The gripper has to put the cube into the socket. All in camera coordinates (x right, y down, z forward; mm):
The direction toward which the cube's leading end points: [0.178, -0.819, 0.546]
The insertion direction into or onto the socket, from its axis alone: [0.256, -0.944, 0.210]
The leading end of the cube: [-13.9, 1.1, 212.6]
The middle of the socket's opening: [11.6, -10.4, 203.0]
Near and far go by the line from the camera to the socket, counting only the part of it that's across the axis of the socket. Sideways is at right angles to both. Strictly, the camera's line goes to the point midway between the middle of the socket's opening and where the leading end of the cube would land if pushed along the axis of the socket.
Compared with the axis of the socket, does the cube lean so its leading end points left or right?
left
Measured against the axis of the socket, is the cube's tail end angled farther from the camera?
no
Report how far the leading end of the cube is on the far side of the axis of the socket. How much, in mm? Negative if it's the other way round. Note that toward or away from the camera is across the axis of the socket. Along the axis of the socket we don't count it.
13.3
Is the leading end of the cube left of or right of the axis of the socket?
left
